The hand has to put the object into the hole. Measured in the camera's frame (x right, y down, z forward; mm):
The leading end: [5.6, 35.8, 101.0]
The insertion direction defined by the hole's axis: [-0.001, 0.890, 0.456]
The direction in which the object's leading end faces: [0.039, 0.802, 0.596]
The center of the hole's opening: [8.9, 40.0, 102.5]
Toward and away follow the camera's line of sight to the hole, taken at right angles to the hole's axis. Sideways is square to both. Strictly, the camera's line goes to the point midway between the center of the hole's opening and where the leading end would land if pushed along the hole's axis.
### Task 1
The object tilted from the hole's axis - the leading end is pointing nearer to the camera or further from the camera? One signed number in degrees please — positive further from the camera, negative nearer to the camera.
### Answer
10
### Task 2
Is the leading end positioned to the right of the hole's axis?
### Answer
No
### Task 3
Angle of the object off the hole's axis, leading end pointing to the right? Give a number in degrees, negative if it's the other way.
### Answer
1
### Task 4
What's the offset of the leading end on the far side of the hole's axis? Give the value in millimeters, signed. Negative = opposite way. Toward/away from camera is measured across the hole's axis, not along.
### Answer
0.3
